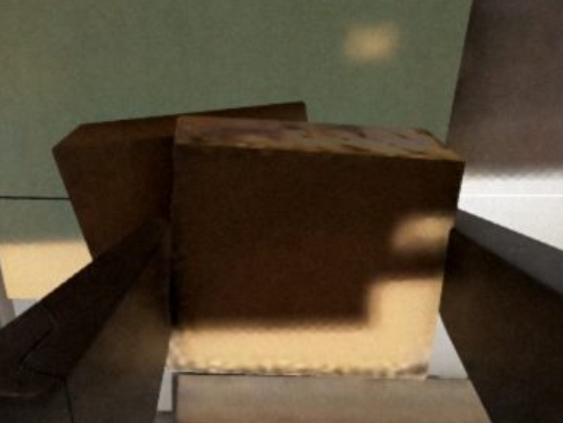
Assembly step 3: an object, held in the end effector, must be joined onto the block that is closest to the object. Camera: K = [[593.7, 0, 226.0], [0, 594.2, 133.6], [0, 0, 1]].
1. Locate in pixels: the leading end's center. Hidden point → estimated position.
[293, 227]

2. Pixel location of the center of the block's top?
[198, 233]

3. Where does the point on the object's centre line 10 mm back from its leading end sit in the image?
[298, 261]

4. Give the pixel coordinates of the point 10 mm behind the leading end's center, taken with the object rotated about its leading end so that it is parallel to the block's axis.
[298, 261]

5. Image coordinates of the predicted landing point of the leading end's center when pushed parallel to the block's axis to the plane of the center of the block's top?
[291, 218]

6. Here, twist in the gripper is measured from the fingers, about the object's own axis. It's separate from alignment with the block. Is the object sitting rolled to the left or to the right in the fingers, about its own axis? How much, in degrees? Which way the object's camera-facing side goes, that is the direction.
7° right

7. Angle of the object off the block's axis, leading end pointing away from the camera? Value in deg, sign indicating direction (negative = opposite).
1

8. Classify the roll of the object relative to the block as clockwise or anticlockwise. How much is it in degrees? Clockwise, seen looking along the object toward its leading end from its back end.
14° clockwise

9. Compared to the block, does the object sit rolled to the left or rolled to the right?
Right

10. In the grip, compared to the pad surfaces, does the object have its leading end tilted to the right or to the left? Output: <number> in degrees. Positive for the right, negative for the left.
2

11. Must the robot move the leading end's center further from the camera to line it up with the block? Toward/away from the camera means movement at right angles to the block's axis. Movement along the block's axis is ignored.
Yes

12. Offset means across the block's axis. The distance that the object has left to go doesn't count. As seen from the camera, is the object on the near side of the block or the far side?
near
